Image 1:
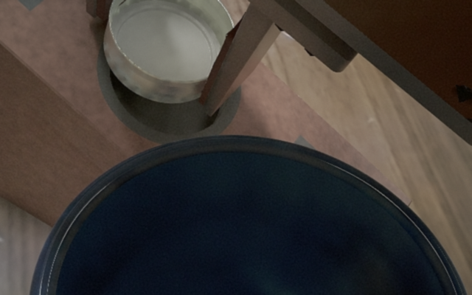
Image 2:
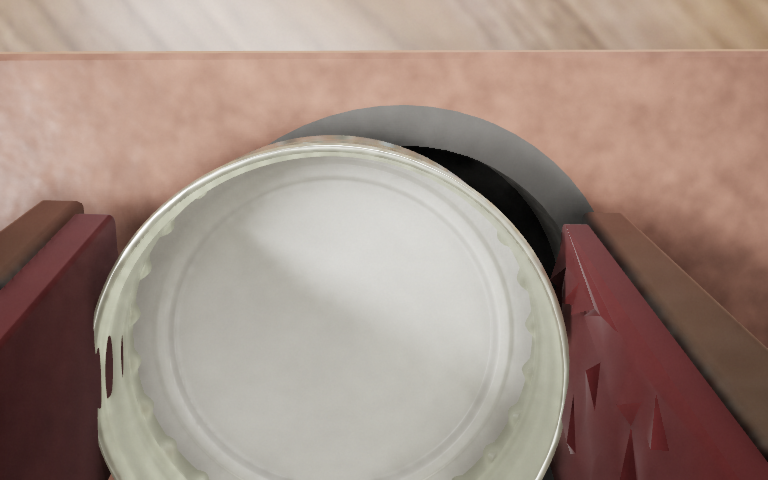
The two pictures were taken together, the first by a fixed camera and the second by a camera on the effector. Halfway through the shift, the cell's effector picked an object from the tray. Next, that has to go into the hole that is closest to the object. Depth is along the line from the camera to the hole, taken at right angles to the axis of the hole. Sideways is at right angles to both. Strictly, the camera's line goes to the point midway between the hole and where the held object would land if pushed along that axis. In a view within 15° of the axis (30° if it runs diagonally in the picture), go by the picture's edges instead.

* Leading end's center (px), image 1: [164, 51]
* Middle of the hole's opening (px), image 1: [171, 76]
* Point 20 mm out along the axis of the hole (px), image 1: [192, 46]
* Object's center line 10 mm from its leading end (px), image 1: [171, 33]
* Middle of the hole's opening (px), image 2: [398, 342]
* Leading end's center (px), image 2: [334, 334]
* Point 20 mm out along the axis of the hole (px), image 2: [439, 427]
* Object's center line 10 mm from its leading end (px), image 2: [331, 370]
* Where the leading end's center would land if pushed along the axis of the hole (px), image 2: [331, 322]
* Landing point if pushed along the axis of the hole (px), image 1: [160, 56]
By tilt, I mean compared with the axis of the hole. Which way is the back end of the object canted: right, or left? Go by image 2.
It's canted left.
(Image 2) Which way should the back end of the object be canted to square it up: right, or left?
It should be canted right.
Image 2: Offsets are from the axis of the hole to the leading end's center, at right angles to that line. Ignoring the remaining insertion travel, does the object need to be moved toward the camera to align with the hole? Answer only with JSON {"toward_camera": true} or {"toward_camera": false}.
{"toward_camera": false}
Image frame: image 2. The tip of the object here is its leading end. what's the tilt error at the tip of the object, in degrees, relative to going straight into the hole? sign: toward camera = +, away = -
-3.7°
